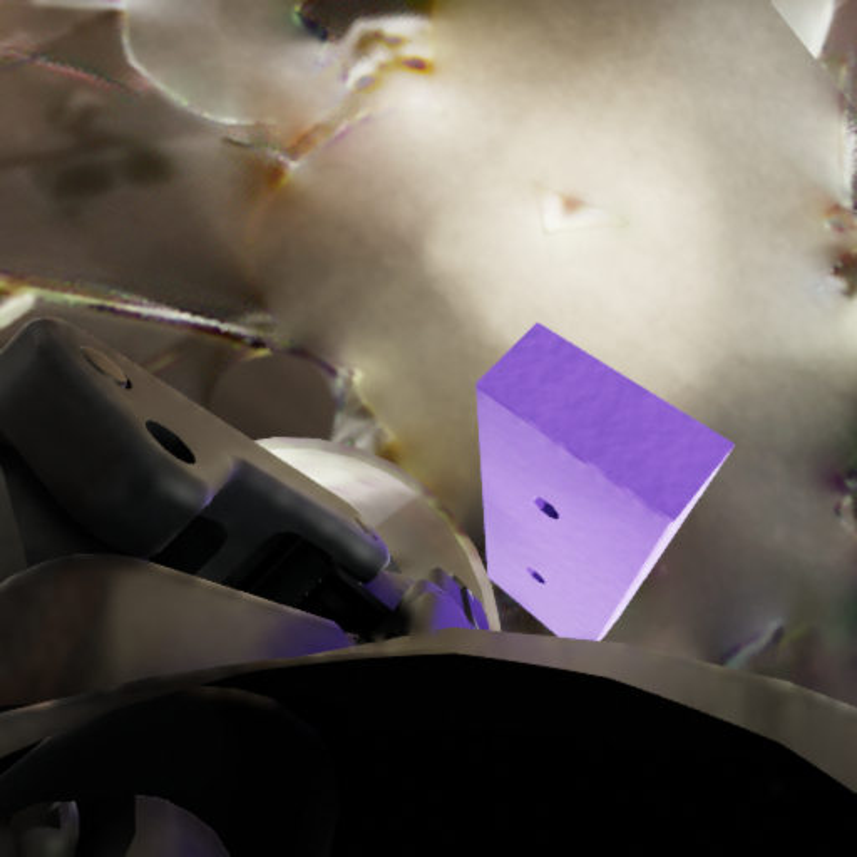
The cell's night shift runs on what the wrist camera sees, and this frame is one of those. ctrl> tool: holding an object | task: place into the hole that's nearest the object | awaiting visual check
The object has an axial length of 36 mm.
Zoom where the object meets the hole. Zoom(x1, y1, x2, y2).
zoom(430, 440, 620, 630)
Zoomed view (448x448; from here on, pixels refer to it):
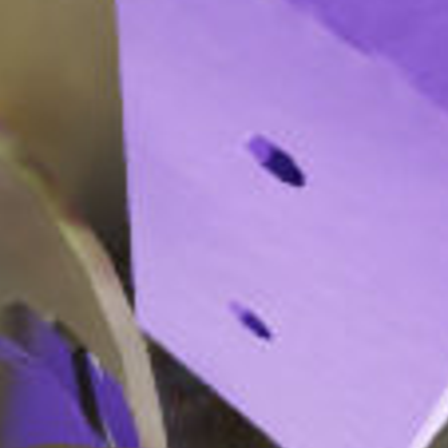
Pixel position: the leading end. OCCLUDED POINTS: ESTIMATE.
(72, 332)
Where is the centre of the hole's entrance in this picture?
(274, 160)
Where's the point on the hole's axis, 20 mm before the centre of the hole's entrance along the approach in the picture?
(146, 306)
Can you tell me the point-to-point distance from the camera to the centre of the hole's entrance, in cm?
15.9 cm
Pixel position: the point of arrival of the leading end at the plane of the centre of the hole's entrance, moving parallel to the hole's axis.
(243, 140)
